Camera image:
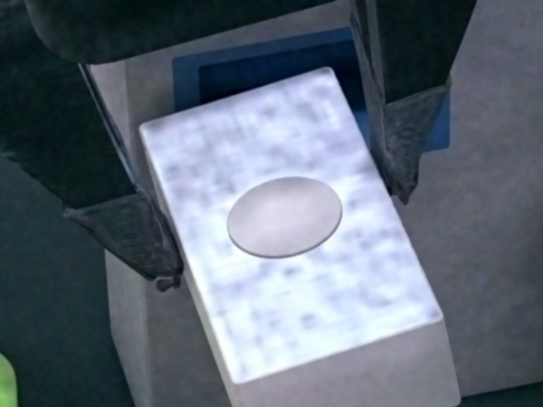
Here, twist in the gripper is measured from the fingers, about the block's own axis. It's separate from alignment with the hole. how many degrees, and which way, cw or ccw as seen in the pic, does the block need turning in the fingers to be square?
2° ccw
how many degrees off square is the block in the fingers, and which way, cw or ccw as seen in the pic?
2° cw
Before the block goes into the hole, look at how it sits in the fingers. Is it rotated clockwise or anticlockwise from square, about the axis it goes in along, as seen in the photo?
It's rotated clockwise from square.
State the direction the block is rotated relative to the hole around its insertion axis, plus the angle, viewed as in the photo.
counterclockwise, 9°
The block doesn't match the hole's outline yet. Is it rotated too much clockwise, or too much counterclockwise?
It's rotated too much counterclockwise.
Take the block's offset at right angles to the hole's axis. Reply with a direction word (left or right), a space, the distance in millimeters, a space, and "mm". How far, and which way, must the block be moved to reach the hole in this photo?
right 14 mm
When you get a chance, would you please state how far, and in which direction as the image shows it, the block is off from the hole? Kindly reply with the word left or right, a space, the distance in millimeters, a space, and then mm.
left 14 mm
